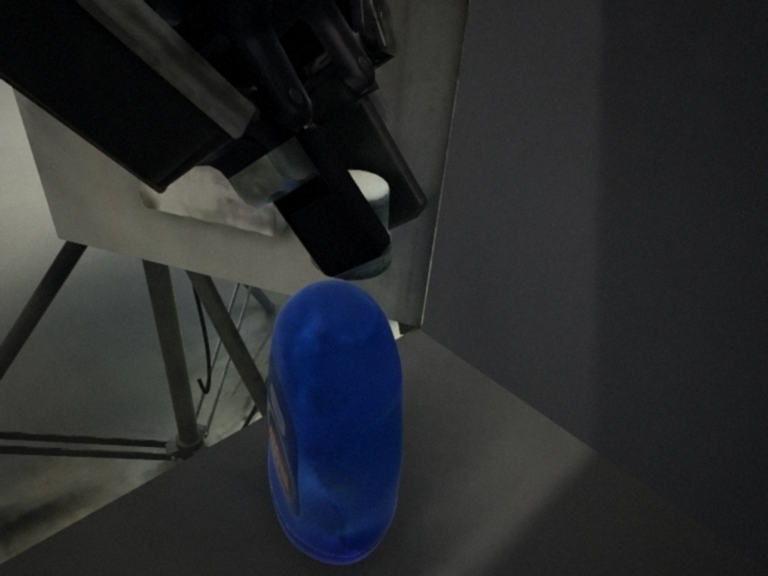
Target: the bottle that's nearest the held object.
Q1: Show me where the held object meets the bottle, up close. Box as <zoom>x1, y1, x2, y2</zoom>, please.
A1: <zoom>290, 200, 420, 330</zoom>
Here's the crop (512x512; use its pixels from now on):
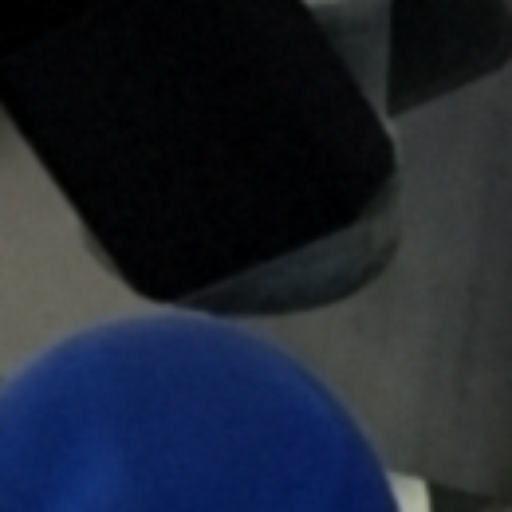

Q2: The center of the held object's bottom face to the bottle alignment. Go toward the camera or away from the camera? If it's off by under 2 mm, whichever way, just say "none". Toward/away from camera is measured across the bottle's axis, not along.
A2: none
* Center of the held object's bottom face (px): (239, 223)
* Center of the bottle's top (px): (181, 376)
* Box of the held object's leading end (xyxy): [76, 136, 400, 320]
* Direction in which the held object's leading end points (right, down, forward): [-0.09, 0.79, 0.60]

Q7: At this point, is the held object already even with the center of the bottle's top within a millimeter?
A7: No
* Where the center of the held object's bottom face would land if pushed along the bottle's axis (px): (231, 373)
